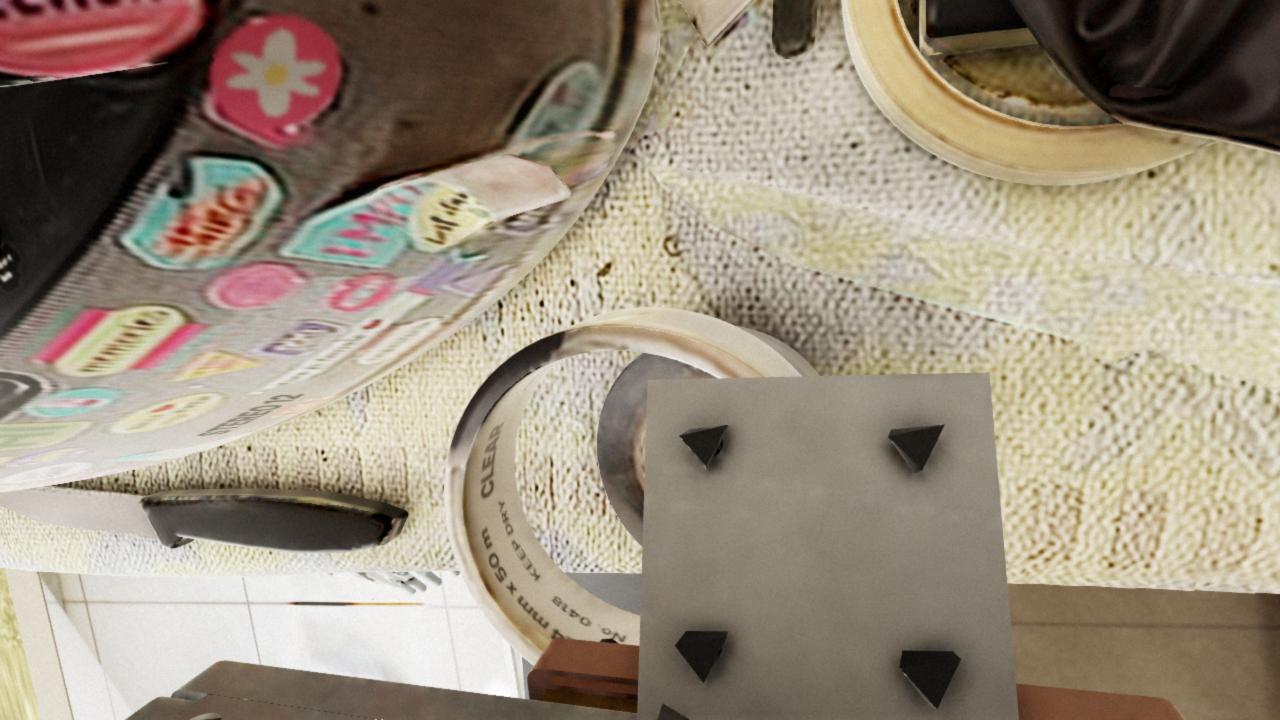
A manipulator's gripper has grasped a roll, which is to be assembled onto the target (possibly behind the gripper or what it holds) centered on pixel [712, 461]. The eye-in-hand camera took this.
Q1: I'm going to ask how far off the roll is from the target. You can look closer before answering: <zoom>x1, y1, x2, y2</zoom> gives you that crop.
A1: <zoom>400, 200, 920, 720</zoom>
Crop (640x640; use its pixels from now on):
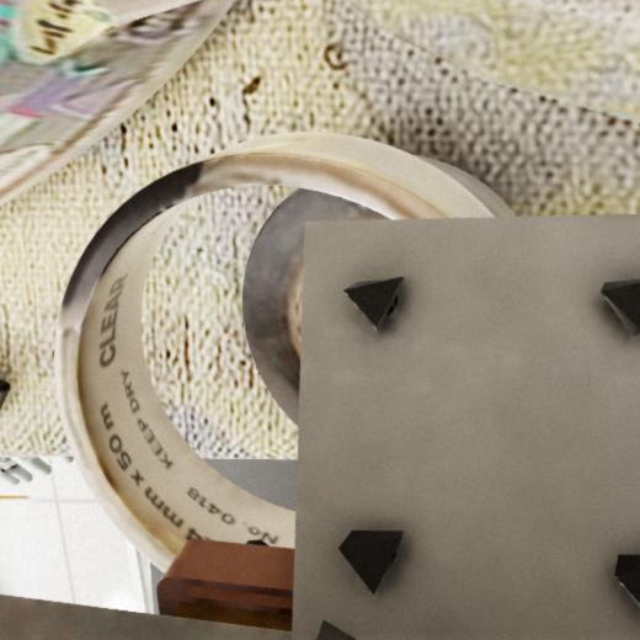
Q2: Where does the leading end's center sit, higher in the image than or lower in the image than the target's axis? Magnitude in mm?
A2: Lower, 2 mm
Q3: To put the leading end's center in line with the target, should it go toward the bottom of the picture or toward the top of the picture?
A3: Up
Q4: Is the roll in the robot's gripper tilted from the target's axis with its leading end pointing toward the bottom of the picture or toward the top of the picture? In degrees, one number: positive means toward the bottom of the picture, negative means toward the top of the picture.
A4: -3
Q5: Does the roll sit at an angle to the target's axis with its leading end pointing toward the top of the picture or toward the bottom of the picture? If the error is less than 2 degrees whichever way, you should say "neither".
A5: Up
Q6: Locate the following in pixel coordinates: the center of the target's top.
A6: [384, 321]
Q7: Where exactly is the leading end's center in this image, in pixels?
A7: [315, 342]
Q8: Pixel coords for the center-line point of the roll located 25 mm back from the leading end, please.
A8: [283, 389]
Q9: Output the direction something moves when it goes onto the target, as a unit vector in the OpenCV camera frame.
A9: [0.28, -0.13, 0.95]
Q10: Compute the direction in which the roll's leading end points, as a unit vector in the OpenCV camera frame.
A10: [0.27, -0.18, 0.95]
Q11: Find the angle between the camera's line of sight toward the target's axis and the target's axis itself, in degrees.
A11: 19 degrees
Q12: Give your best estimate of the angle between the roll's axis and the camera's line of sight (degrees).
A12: 25 degrees
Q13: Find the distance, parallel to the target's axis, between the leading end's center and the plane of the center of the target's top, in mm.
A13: 12 mm
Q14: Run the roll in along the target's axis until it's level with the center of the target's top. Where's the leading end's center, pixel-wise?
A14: [329, 326]
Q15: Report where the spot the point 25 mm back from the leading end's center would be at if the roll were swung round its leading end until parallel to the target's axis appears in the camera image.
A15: [280, 383]
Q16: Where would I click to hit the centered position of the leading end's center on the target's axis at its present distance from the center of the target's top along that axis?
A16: [374, 337]
